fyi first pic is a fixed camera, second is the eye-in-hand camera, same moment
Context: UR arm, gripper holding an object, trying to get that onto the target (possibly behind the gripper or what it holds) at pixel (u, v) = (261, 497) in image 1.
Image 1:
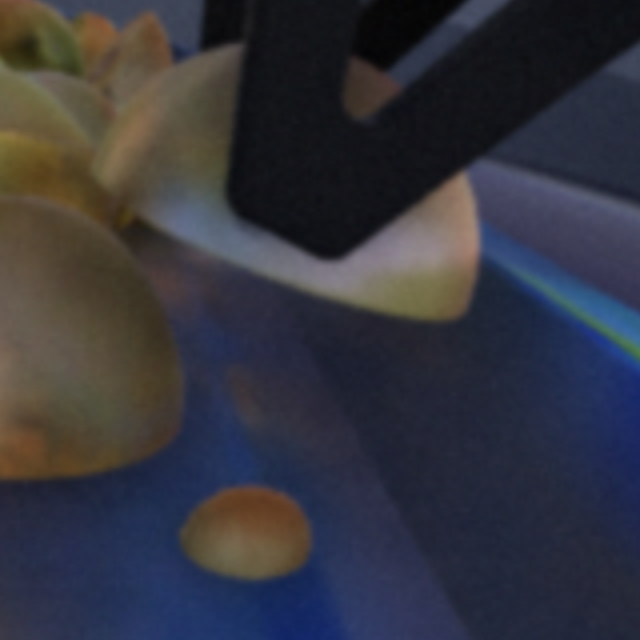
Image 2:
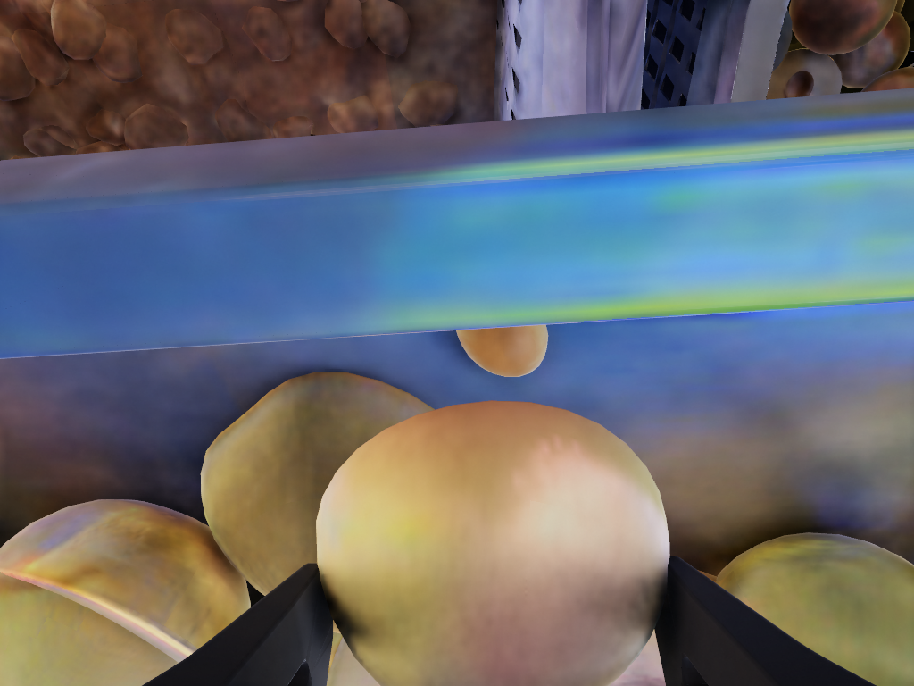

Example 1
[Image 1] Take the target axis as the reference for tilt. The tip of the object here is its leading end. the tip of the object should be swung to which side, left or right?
right

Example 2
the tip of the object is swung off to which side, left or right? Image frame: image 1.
left

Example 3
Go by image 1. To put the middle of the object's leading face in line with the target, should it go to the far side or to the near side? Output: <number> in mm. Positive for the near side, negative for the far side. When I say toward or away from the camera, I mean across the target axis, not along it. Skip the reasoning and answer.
+2

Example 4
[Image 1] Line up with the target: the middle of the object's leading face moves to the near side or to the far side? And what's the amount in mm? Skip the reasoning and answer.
2 mm to the near side

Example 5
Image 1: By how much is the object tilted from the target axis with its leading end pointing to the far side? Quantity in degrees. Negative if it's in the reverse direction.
-1

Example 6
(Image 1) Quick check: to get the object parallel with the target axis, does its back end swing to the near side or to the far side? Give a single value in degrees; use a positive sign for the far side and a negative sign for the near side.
-1
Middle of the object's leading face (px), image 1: (278, 236)
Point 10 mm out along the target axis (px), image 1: (279, 442)
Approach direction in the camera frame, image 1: [-0.26, 0.90, 0.35]
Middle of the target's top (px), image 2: (503, 352)
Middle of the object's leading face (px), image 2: (492, 540)
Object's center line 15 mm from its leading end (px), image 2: (495, 620)
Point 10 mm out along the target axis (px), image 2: (505, 383)
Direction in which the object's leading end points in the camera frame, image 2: [0.01, -0.51, 0.86]
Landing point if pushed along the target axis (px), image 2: (484, 385)
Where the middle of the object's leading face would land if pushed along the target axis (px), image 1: (208, 474)

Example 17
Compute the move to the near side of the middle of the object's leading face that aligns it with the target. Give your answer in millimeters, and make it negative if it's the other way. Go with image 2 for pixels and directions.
+8

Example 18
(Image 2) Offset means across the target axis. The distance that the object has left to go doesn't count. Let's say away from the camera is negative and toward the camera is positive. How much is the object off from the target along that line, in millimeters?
-8 mm
